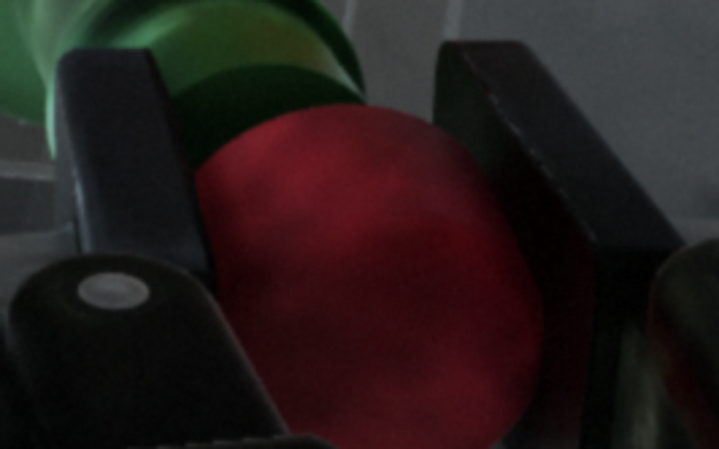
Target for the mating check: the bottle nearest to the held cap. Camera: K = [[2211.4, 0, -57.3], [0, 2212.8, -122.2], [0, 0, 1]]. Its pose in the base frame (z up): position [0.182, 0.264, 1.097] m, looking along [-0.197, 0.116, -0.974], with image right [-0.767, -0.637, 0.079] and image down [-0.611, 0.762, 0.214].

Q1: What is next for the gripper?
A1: Swing the held cap's rear end 14° toward the top of the picture, pivoting on its leading end. Move the held cap 3.7 mm to the left and 1.5 mm toward the top of the picture. Then slide it straight on.
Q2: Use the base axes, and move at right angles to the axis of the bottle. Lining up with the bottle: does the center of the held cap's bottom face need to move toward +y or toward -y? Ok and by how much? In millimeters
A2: 1.2 mm +y
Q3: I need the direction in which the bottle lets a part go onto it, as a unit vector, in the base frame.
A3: [0.00, 0.00, -1.00]
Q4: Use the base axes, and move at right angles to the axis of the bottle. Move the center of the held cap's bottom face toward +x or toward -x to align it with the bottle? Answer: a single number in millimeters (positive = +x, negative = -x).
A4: 3.9
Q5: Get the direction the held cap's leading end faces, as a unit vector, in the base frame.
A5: [0.14, -0.20, -0.97]
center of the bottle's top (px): (261,203)
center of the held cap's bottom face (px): (326,246)
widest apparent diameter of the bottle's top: 294 px
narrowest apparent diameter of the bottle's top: 270 px
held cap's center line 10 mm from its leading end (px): (359,335)
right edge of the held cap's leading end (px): (494,243)
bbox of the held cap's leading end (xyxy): [158, 102, 494, 380]
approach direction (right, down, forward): [-0.08, -0.21, 0.97]
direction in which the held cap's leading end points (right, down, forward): [-0.06, -0.44, 0.89]
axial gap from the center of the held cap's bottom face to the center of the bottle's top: 4.7 mm
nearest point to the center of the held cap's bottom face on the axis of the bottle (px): (275,227)
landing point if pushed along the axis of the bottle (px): (311,222)
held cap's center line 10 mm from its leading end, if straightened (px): (364,303)
